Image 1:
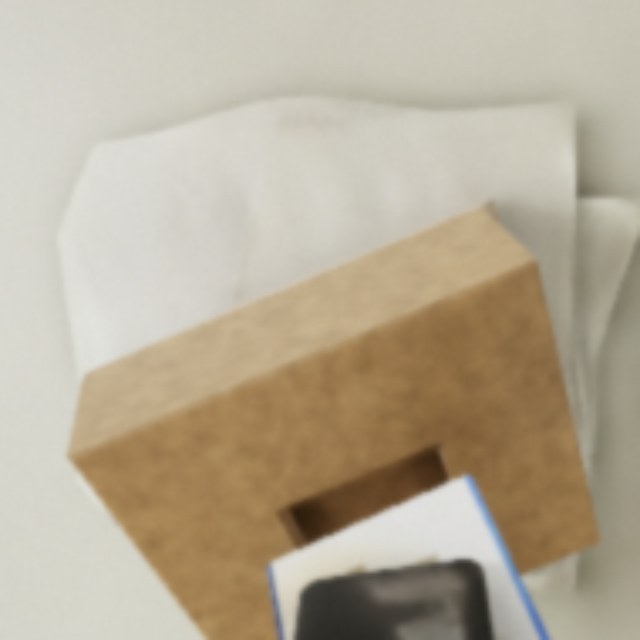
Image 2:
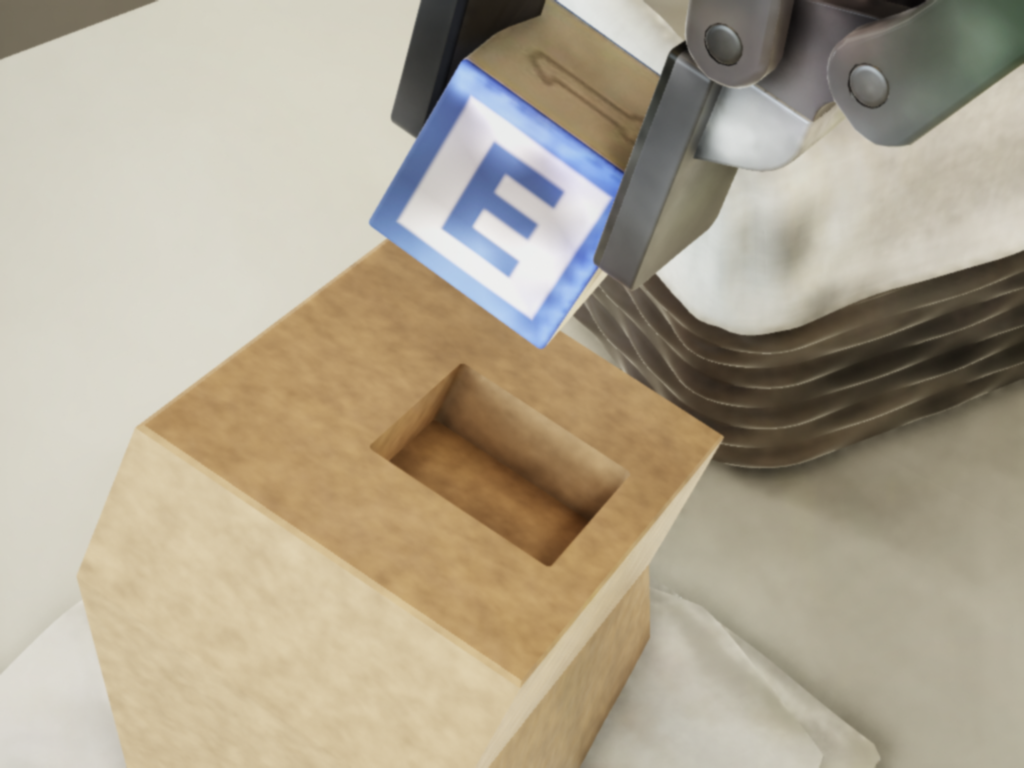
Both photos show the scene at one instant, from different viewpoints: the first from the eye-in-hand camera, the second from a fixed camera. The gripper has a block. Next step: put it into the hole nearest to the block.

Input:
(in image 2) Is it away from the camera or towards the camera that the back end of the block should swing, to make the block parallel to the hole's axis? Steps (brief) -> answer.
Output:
If it were straight, the block would be seen about 59° from end-on
It's seen about 57° from end-on
Its back end leans 59 - 57 = 2° towards the camera, so its leading end points away from the camera
Answer: Away
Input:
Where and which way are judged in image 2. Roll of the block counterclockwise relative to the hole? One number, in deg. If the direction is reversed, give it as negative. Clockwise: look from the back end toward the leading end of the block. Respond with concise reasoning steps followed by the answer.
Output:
Across its leading end, its midline runs from (410, 184) to (579, 308)
Matched to the hole, that would run from (412, 182) to (577, 310)
So it's rolled about 3° counterclockwise
Answer: 3
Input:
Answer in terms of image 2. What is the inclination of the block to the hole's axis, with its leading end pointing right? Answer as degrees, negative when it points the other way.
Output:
-5
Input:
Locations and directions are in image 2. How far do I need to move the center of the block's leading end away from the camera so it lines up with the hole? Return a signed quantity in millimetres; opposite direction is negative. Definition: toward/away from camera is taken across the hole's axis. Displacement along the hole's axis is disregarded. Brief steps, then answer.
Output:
Image 2: leading end at (494, 246), hole at (503, 460)
Image 1: leading end at (403, 581), hole at (386, 539)
Let g be the gap along the axis, d the offset away from image 2's camera, and s the offset to the right in image 2
s ≈ -15.1 mm
In image 2 it looks 26.4 mm out along the axis: 0.82 g + 0.58 d + 0.02 s = 26.4
In image 1 it looks 0.4 mm across the axis (right is positive): 0.96 d + 0.28 s = 0.4
Solving: g = 29.2 mm, d = 4.8 mm
Answer: -4.8
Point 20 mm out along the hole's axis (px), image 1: (411, 612)
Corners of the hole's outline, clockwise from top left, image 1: (274, 511), (440, 442), (484, 563), (339, 623)
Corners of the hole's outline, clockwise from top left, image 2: (367, 447), (462, 362), (631, 472), (549, 568)
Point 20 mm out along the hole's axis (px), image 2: (556, 359)
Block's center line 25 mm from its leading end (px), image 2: (577, 115)
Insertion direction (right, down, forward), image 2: [-0.38, 0.74, 0.55]
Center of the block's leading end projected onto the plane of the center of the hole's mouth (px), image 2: (421, 397)
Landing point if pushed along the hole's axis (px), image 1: (366, 472)
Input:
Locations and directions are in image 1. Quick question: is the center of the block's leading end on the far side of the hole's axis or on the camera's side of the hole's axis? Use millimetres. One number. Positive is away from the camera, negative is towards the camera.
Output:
-15.9
